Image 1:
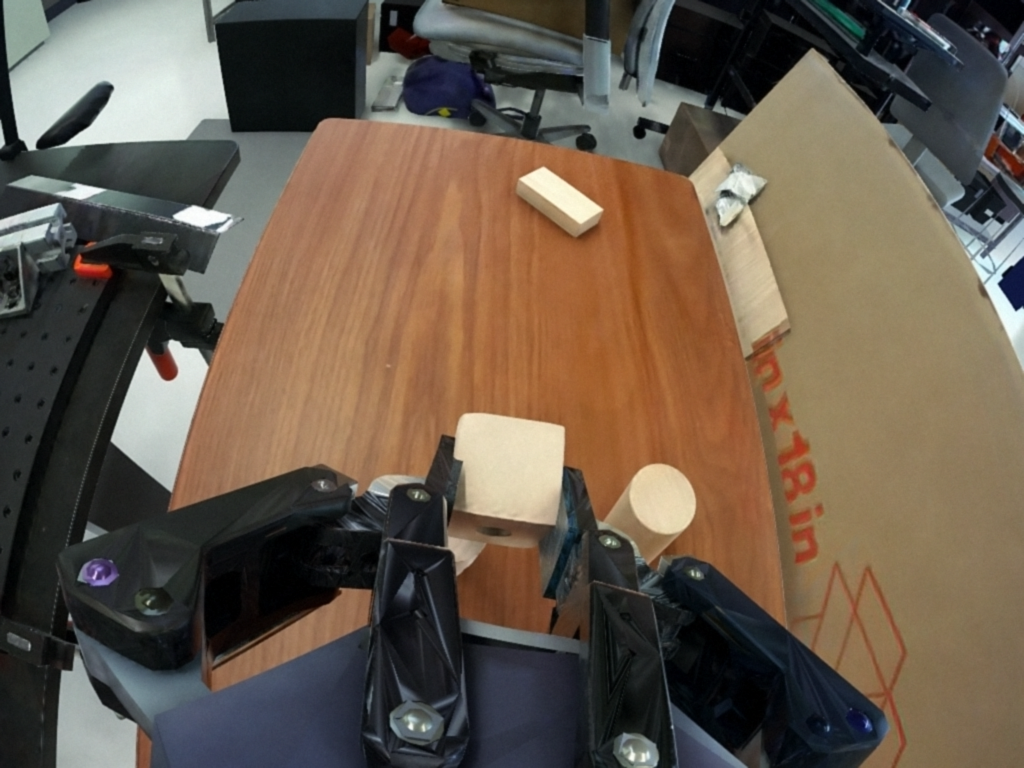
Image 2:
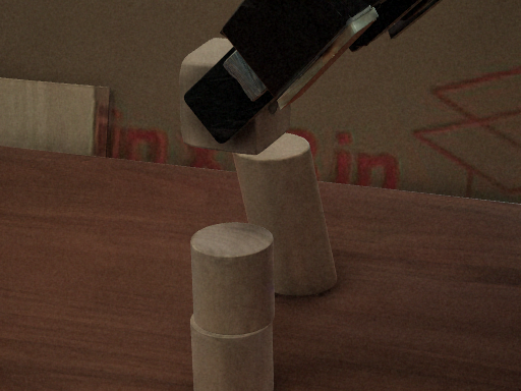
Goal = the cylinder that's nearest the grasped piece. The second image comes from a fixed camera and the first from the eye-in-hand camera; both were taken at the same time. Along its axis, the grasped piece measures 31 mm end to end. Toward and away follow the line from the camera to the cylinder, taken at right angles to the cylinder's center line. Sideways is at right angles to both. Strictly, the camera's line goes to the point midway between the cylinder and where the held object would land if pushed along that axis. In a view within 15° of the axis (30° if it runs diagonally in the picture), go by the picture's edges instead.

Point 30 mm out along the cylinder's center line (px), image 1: [460, 501]
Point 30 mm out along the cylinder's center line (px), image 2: [228, 158]
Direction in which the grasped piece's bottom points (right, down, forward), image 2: [0.03, 0.92, 0.38]

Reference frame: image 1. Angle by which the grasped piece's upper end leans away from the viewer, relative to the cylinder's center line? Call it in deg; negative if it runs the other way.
0
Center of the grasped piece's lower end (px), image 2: [236, 137]
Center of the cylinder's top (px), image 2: [231, 238]
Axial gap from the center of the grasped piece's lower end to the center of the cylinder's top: 34.1 mm
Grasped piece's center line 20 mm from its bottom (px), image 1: [502, 477]
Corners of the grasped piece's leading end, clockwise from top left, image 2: [179, 146], [216, 119], [291, 128], [256, 157]
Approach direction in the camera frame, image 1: [-0.18, 0.49, 0.85]
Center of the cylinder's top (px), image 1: [452, 524]
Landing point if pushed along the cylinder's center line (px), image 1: [477, 524]
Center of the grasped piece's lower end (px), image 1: [491, 498]

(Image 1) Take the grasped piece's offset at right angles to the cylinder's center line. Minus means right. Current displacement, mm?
-8.4 mm
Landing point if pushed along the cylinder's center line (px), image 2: [239, 228]
